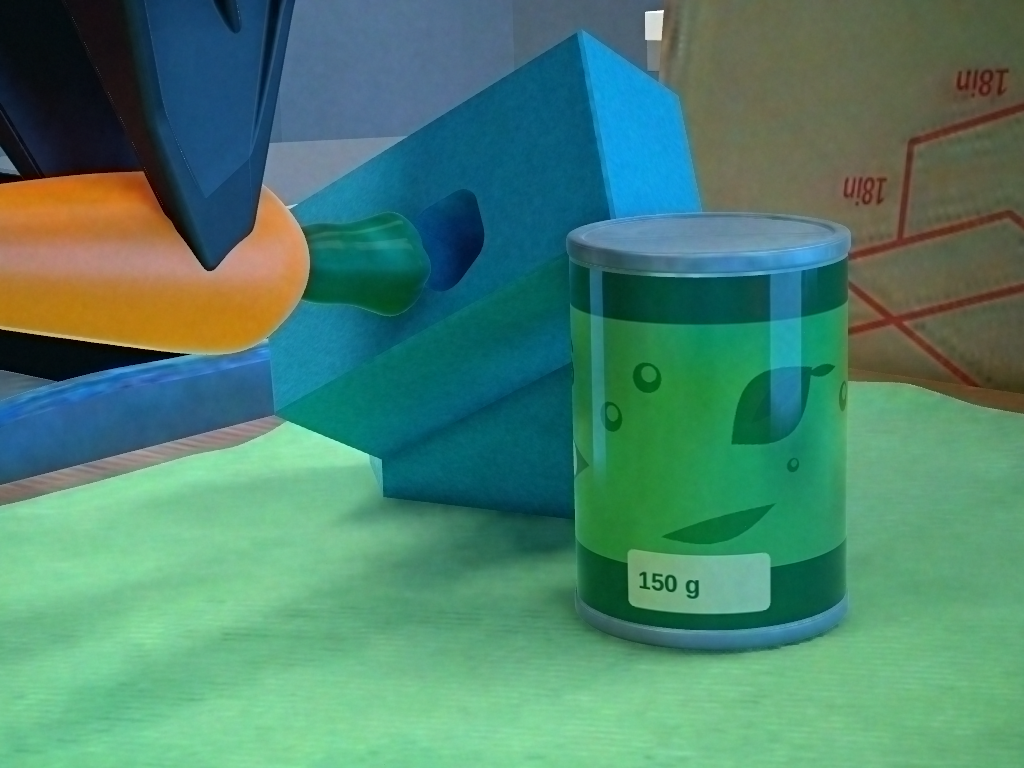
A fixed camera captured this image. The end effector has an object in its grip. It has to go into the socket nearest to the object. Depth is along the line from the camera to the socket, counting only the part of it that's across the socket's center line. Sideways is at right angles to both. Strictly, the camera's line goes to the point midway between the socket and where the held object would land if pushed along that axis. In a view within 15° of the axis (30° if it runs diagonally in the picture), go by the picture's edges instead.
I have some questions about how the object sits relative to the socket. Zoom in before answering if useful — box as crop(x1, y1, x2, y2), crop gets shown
crop(40, 0, 560, 520)
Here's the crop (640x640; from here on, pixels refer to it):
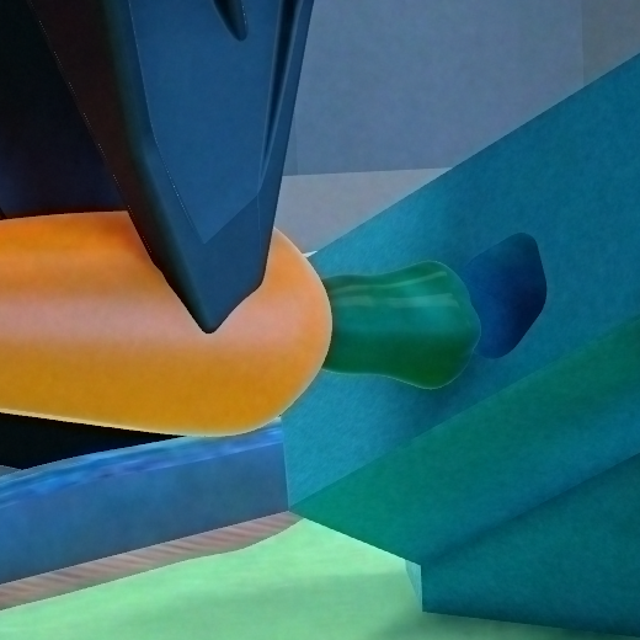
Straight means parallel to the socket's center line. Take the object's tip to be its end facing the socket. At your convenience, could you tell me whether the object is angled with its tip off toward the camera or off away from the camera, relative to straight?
Away
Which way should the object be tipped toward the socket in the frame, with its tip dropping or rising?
dropping
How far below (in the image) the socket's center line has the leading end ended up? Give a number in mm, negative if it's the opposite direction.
6.7
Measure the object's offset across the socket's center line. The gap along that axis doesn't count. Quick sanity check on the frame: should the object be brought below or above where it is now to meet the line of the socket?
Above
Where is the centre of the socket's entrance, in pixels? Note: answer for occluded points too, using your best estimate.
(498, 296)
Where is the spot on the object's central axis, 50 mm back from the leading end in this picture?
(187, 316)
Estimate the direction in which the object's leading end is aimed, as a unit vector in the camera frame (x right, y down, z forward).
[0.65, -0.01, 0.76]
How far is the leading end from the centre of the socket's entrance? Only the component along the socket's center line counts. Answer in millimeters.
4.7 mm
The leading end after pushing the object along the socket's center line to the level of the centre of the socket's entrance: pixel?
(478, 338)
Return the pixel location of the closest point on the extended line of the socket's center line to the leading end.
(477, 284)
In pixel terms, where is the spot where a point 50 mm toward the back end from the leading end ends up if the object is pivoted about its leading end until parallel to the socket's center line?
(198, 194)
